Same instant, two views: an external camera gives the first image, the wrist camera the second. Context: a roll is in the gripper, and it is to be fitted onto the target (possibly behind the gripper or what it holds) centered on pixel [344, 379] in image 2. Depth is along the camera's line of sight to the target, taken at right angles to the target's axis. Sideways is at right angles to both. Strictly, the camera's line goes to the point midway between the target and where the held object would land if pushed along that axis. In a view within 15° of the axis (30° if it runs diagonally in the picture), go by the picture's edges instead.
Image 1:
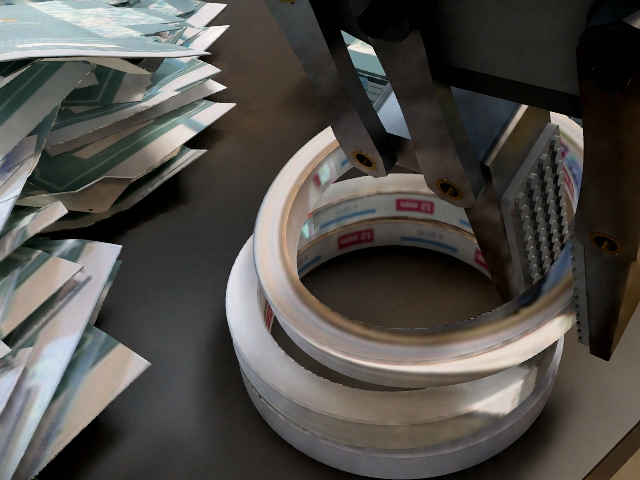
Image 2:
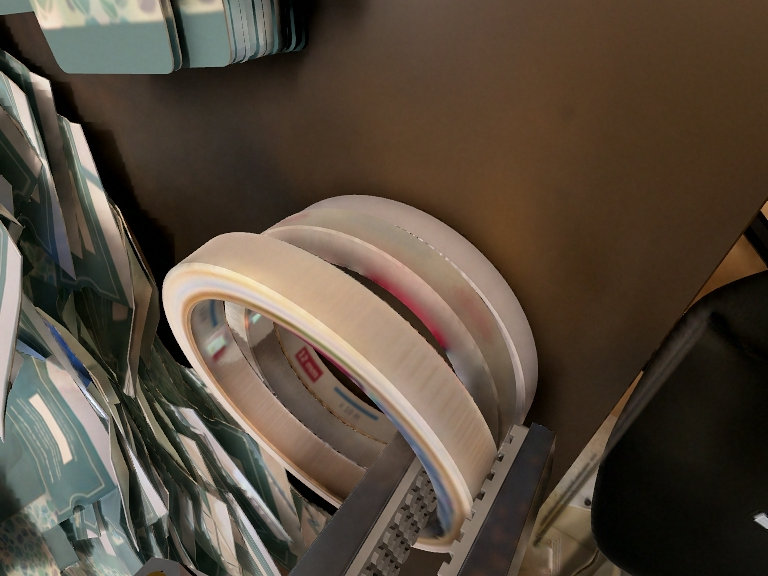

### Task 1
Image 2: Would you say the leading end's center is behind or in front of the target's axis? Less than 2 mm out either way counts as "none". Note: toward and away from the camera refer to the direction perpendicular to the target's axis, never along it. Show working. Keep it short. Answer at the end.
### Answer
Image 2: leading end at (333, 387), target at (344, 379)
Image 1: leading end at (430, 233), target at (393, 277)
Let g be the gap along the axis, d the offset away from image 2's camera, and s the offset to the right in image 2
s ≈ -0.7 mm
In image 2 it looks 3.6 mm out along the axis: 0.83 g + 0.56 d = 3.6
In image 1 it looks 10.2 mm across the axis (right is positive): -0.92 d + 0.4 s = 10.2
Solving: g = 12.0 mm, d = -11.4 mm
=> In front
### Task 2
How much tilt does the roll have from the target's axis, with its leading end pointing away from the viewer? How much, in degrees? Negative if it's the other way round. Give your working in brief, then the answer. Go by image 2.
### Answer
If it were straight, the roll would be seen about 57° from end-on
It's seen about 68° from end-on
Its back end leans 68 - 57 = 11° away from the viewer, so its leading end points toward the viewer
=> -11
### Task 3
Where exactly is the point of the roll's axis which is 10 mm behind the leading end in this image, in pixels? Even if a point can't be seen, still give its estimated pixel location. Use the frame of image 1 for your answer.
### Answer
(425, 209)
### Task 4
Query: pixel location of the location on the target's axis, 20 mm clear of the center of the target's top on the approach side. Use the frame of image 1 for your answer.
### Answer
(393, 225)
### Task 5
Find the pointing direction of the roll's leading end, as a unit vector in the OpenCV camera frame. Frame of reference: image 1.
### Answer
[0.24, 0.63, 0.74]
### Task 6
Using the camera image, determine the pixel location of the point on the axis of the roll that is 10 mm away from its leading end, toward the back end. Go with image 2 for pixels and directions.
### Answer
(307, 417)
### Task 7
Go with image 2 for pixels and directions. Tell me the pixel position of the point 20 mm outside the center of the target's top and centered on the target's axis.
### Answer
(301, 427)
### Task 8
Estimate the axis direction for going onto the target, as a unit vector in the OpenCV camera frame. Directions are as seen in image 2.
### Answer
[0.51, -0.50, 0.70]
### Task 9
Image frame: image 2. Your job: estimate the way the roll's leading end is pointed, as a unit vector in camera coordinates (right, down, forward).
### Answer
[0.56, -0.61, 0.55]
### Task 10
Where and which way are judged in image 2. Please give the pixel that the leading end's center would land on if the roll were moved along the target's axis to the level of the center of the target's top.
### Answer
(359, 359)
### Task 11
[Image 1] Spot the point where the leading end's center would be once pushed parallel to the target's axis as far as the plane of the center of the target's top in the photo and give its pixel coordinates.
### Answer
(428, 264)
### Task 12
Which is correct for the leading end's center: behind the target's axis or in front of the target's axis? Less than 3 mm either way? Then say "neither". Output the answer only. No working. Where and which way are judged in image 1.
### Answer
Behind
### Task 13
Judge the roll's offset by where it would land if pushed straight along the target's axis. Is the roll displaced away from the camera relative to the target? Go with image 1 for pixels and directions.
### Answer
Yes
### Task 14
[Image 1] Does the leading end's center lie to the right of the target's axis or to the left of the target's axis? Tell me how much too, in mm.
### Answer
Right, 10.0 mm
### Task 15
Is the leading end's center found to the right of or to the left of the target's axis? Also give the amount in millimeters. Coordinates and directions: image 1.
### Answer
Right, 10.0 mm
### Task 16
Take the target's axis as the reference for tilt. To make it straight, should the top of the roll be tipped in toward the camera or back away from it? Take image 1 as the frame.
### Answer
It should be tipped 6 degrees back away from the camera.
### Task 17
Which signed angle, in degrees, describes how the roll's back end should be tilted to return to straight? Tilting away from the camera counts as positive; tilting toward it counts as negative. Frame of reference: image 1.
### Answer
+6°
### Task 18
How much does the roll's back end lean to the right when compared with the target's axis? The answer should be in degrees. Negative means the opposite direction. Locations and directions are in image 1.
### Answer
-9
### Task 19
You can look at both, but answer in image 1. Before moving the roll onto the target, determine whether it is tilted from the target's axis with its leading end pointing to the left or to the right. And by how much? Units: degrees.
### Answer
Right, 9 degrees
